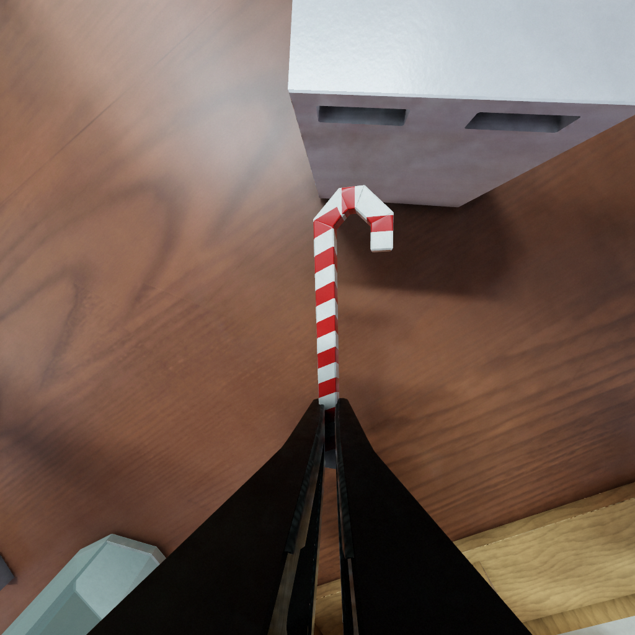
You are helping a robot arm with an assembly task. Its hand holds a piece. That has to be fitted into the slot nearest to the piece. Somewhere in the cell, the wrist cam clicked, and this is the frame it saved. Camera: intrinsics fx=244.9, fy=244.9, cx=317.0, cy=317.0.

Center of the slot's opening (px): [361, 116]
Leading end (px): [352, 189]
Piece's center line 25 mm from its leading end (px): [352, 270]
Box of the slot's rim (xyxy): [316, 105, 410, 126]
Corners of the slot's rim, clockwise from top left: [316, 105], [410, 109], [403, 126], [318, 122]
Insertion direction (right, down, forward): [0.08, -0.98, -0.20]
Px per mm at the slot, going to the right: 3.5
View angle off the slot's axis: 62°
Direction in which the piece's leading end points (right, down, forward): [-0.03, -0.99, -0.16]
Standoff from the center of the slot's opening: 19.2 mm
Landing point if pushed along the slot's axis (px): [359, 119]
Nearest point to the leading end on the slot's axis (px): [353, 187]
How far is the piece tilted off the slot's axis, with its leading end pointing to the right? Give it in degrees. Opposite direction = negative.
-7
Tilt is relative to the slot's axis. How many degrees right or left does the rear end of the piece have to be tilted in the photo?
7° left.
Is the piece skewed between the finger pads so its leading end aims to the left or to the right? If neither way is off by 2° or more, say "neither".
neither
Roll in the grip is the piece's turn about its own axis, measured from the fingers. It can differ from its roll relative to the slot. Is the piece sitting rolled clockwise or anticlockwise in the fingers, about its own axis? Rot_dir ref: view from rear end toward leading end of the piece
Anticlockwise
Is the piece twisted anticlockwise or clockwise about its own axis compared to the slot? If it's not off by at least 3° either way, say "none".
Anticlockwise
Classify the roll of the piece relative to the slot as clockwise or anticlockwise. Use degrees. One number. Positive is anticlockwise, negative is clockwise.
9
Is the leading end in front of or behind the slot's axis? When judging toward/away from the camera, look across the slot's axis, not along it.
Behind
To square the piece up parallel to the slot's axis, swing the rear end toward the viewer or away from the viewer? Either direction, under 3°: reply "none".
none
